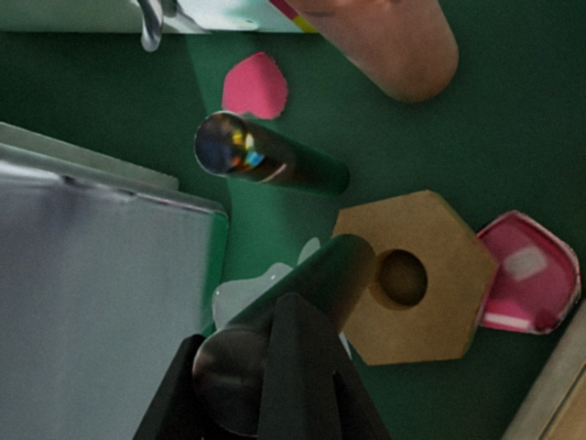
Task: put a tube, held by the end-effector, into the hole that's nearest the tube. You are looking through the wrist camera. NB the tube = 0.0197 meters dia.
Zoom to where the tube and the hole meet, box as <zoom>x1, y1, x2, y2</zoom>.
<zoom>230, 150, 510, 430</zoom>
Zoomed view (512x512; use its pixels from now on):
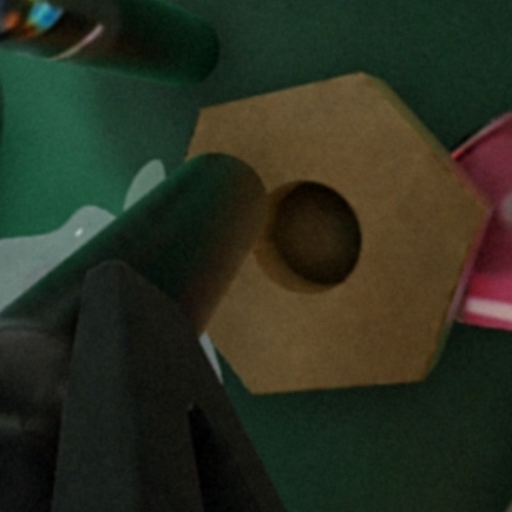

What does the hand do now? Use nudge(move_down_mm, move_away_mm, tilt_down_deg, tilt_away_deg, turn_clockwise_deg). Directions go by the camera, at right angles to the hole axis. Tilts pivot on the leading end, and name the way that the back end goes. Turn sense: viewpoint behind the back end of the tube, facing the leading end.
nudge(9.9, -7.5, -12, 8, 0)

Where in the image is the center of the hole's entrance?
[304, 237]

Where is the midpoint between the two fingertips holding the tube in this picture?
[47, 321]

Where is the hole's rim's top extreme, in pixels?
[292, 181]

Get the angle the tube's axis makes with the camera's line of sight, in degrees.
17 degrees

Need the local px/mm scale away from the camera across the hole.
4.6

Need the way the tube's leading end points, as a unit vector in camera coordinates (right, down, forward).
[0.29, -0.14, 0.95]

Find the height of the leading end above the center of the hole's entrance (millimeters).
27 mm

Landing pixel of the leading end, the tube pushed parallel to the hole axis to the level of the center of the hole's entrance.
[261, 197]
